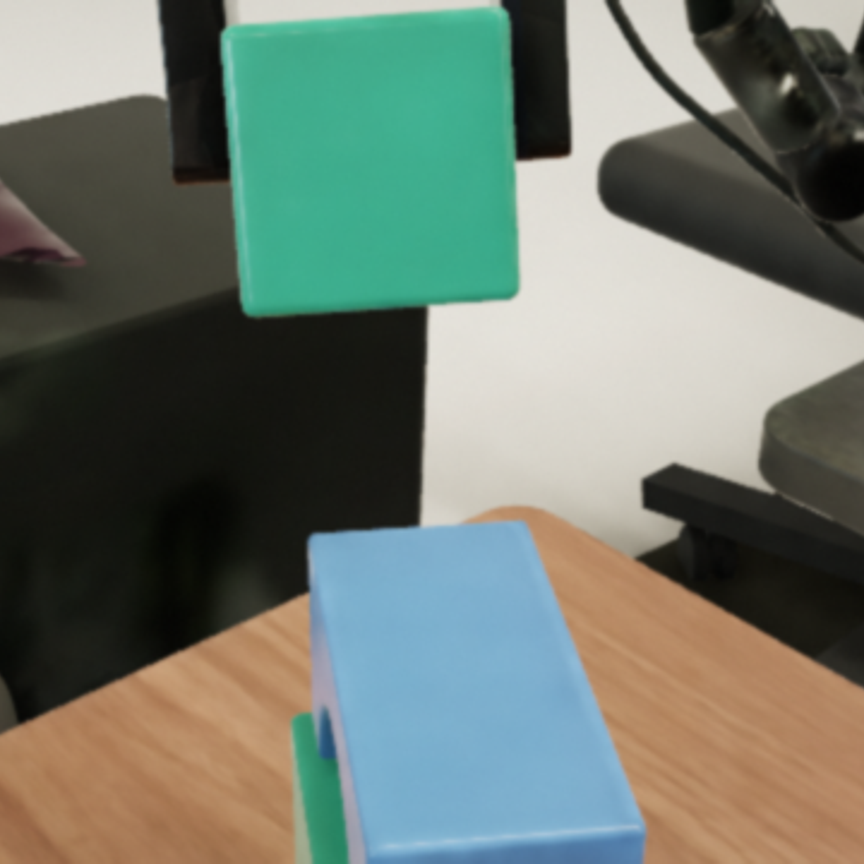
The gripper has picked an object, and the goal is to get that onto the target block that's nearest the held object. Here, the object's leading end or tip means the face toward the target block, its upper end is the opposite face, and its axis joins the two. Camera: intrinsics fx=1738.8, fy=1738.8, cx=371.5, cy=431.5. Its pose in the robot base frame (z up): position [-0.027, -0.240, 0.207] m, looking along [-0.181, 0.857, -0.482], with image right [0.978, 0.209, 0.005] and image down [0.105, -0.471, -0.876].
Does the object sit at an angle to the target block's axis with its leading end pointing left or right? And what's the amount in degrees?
right, 5°
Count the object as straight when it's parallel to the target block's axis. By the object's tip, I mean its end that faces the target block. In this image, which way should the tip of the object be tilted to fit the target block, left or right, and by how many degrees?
Left, 5 degrees
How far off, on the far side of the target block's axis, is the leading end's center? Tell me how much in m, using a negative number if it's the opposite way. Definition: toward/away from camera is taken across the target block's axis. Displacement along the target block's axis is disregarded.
0.0293
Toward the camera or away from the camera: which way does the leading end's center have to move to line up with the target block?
toward
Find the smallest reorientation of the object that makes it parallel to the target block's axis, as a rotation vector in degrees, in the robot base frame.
[14, 7, 0]
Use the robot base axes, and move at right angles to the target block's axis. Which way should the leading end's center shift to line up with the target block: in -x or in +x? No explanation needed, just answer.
+x
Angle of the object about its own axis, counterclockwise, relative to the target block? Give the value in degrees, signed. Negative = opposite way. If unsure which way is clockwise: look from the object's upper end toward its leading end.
-8
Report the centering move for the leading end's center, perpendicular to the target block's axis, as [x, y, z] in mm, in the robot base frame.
[14.5, -27.2, 0.0]
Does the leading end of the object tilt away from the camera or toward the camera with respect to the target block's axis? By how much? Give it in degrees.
toward, 15°
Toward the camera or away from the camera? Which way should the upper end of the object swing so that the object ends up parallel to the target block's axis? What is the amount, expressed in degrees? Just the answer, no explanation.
toward, 15°
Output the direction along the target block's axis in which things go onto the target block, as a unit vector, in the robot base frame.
[0.00, 0.00, -1.00]
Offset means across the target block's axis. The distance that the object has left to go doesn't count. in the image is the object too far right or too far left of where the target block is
too far left
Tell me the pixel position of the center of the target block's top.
[457, 661]
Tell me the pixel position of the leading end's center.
[384, 270]
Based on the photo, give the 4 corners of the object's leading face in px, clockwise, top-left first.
[280, 246], [492, 231], [522, 301], [241, 320]
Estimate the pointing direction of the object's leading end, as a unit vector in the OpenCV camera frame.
[0.07, 0.97, 0.23]
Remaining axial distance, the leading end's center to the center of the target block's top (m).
0.0357 m
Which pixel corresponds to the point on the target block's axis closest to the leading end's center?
[467, 384]
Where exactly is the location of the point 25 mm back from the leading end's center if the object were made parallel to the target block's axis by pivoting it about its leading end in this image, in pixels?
[386, 65]
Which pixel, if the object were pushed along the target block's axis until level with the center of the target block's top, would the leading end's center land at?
[381, 524]
